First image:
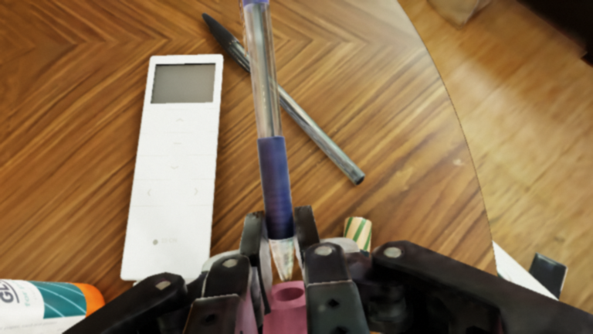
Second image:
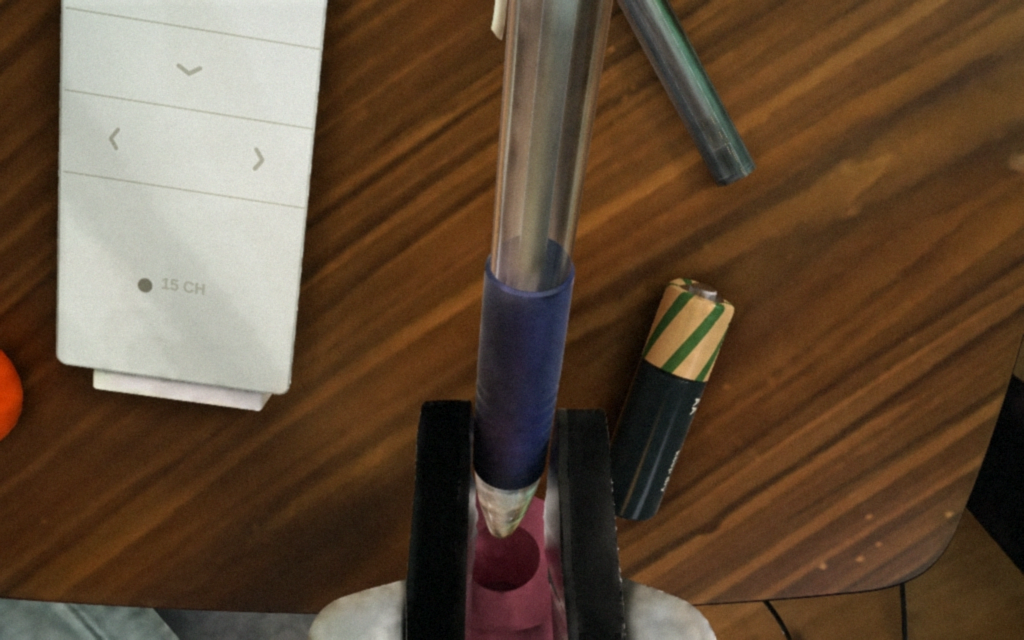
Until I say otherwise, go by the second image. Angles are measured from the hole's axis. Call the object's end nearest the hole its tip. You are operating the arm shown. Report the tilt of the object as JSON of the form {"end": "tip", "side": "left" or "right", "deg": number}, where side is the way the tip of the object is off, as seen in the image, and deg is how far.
{"end": "tip", "side": "left", "deg": 1.7}

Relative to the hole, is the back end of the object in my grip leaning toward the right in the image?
Yes

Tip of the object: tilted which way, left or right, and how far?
1.7° to the left

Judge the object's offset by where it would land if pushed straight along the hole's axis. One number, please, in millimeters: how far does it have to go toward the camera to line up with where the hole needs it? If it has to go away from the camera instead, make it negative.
+1.6 mm

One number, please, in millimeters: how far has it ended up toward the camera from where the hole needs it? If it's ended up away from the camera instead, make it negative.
-1.6 mm

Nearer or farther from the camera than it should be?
farther

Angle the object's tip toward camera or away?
toward

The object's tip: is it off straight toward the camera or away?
Away, by 4.6°.

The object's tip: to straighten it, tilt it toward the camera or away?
Toward, by 4.6°.
